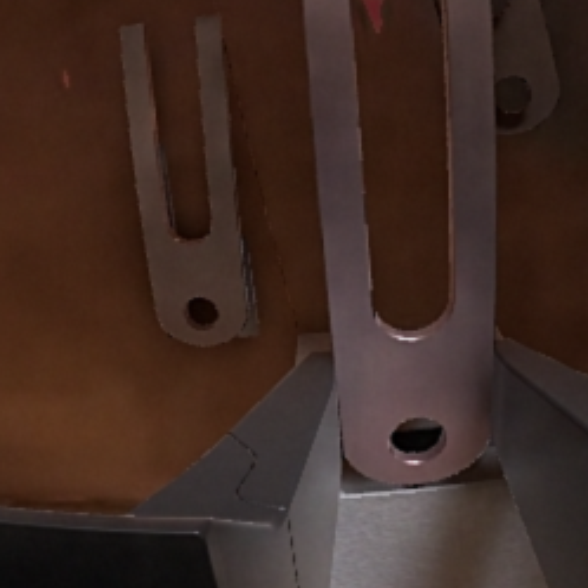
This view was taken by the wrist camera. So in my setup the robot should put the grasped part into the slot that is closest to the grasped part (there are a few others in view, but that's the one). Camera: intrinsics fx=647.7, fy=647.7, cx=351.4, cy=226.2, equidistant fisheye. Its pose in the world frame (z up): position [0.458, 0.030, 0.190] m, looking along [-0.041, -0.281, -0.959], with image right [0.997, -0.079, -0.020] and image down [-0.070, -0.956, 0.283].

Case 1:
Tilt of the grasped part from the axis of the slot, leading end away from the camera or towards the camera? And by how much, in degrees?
Away, 1 degree

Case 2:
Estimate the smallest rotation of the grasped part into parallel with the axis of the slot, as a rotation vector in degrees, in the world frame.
[-1, 0, 1]

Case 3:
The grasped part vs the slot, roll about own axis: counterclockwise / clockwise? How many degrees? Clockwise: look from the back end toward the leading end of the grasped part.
Counterclockwise, 1 degree

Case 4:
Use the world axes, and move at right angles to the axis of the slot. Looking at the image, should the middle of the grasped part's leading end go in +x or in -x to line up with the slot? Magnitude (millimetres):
-x, 1.4 mm

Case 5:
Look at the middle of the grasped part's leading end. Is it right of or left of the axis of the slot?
Right

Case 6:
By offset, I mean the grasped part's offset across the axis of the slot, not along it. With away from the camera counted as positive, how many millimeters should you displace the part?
13.4 mm

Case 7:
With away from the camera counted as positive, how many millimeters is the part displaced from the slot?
-13.4 mm

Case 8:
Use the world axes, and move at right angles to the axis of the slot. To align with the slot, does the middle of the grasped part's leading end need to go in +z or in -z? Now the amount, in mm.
-z, 13.4 mm

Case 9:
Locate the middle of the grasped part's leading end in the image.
(417, 479)

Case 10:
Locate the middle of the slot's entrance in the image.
(405, 442)

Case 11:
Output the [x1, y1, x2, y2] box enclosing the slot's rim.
[328, 423, 485, 459]

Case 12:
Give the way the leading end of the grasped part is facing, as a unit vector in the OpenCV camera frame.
[0.07, 0.95, 0.29]

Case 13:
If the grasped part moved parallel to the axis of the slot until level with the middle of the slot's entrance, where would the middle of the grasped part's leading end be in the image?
(417, 483)

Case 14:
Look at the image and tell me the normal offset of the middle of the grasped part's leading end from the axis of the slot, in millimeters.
13.5 mm
